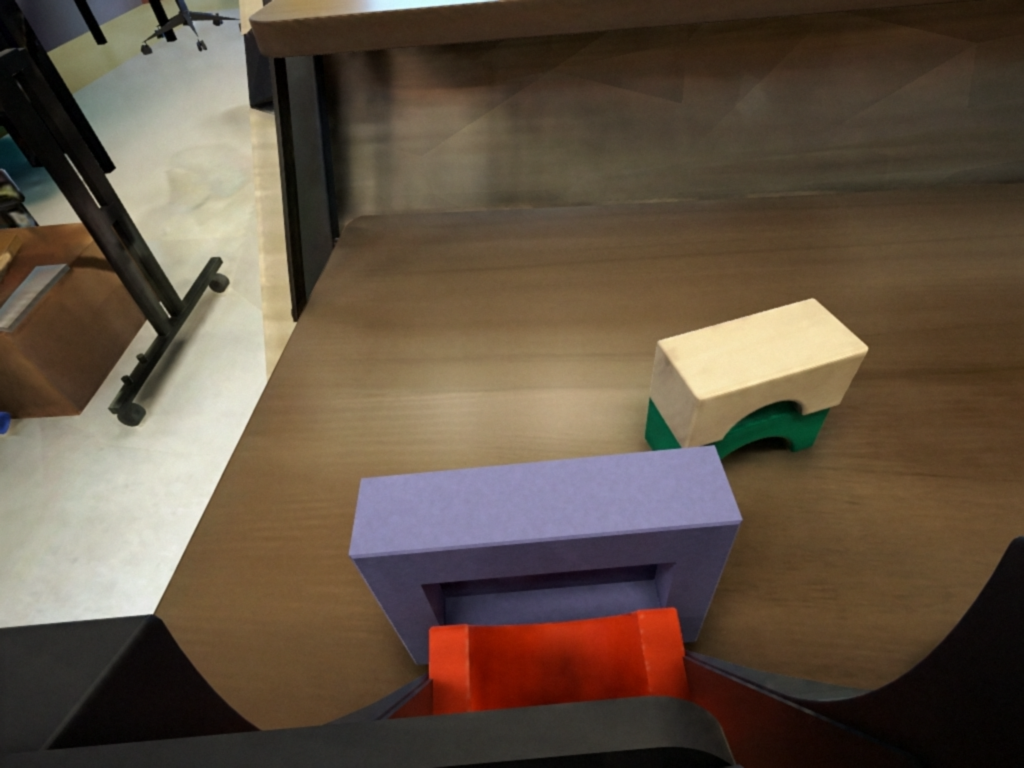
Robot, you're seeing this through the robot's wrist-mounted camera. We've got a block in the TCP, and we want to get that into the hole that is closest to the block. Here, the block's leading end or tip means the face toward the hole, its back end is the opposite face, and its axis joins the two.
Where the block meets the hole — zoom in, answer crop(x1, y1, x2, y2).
crop(320, 298, 790, 768)
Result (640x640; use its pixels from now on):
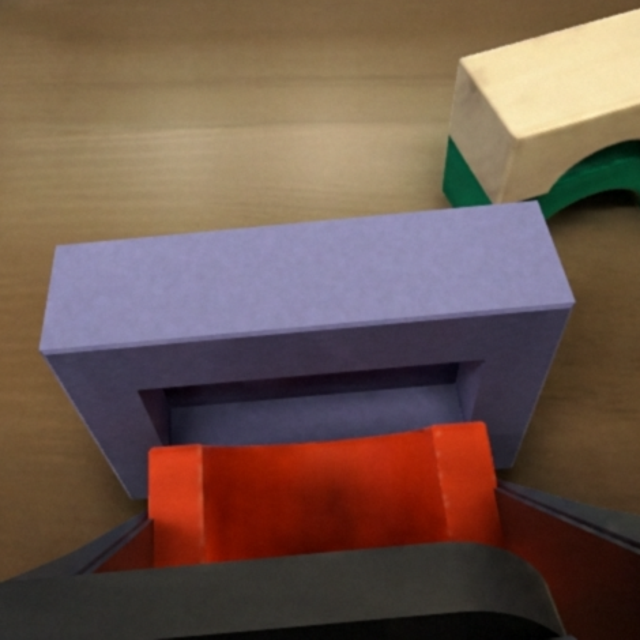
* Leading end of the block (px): x=315, y=439
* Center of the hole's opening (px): x=313, y=413
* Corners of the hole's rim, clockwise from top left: x=136, y=390, x=485, y=359, x=467, y=433, x=168, y=459
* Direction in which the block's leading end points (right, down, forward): [-0.06, -0.89, 0.46]
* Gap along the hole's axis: 6 mm
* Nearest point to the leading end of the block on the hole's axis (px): x=316, y=444
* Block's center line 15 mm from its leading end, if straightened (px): x=323, y=524
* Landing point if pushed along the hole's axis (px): x=312, y=409

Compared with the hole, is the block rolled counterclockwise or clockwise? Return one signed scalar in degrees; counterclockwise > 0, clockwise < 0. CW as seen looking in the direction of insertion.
-1

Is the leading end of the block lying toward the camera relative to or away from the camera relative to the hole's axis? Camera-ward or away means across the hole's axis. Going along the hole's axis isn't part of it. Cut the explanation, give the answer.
Toward

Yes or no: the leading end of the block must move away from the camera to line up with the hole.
Yes

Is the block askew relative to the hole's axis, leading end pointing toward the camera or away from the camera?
Toward

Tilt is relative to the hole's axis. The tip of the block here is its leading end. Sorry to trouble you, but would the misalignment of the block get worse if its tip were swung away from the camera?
No
